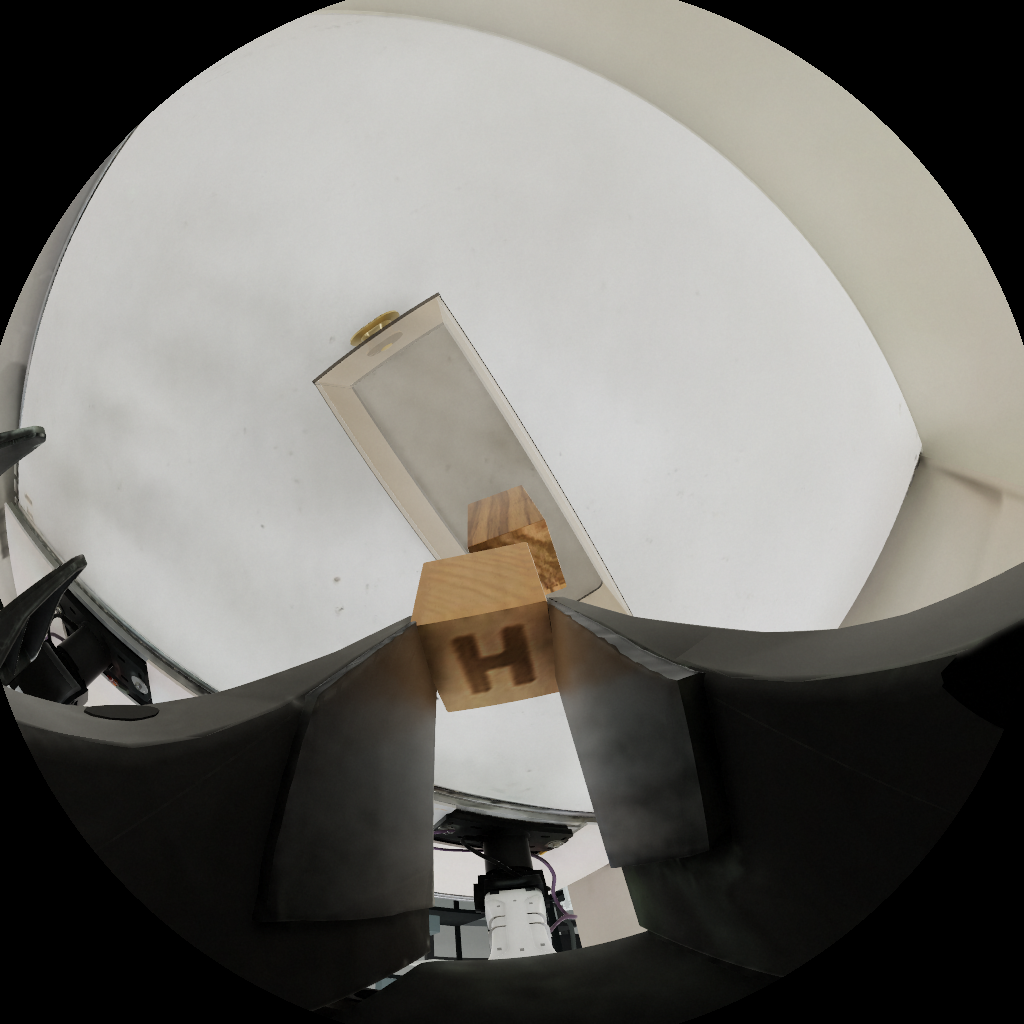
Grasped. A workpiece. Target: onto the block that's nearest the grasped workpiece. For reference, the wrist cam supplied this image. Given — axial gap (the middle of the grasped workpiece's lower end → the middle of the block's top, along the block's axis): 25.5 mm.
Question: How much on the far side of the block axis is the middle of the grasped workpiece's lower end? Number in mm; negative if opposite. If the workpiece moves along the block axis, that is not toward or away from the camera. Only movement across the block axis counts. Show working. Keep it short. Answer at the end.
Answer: Leading end at (485, 595), block at (519, 568)
Gap along the axis ≈ 25.5 mm
Pushed straight on, it lands at (482, 560)
Its miss has a component of 15.2 px nearer to the camera
Scale that way ≈ 2.52 px/mm
Offset = 15.2 / 2.52 = 6.0 mm
Answer: -6.0
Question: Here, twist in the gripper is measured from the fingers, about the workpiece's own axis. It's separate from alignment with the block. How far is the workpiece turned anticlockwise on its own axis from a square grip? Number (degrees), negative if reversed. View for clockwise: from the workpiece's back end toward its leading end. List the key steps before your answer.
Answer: Across its leading end, its midline runs from (436, 604) to (534, 585)
Square in the fingers, that would run from (435, 600) to (535, 589)
So it's rolled about 6° anticlockwise
Answer: 6
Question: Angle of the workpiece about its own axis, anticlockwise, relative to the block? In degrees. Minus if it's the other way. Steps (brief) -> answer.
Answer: Across its leading end, its midline runs from (436, 604) to (534, 585)
Matched to the block, that would run from (439, 610) to (533, 579)
So it's rolled about 8° clockwise
Answer: -8
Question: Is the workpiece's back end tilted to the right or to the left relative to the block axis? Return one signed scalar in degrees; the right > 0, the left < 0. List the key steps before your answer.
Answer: Leading end at (485, 595)
20 mm back along its center line: (489, 638)
If it were straight, that would be at (489, 634)
The difference has a component of 1.4 px to the left
At about 4.05 px/mm, that's 1.4 / 4.05 = 0.3 mm
Its back end leans asin(0.3 / 20) = 1° that way, so its leading end points to the right
Answer: -1
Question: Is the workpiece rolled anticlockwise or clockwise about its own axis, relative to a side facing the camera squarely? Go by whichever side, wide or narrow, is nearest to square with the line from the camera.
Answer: Anticlockwise
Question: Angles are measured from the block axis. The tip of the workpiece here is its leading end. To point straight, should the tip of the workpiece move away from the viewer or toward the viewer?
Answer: away
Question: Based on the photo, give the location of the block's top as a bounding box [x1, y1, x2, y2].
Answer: [466, 518, 567, 613]
